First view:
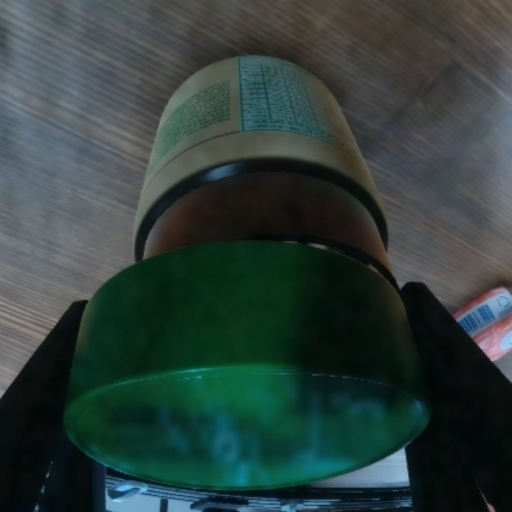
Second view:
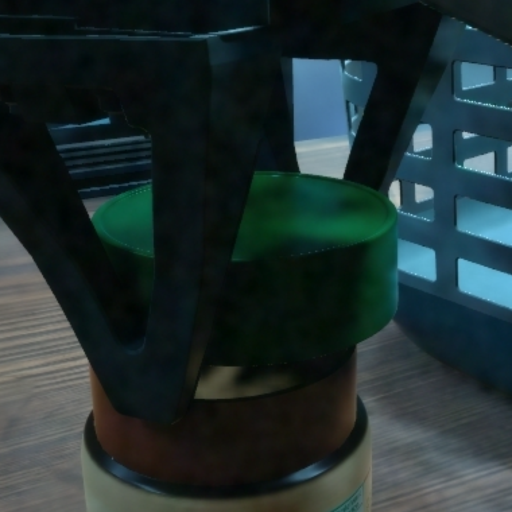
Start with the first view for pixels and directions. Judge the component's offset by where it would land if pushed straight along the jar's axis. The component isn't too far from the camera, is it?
No, it isn't.
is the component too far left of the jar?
yes
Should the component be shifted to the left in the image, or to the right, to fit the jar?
It should be shifted to the right.
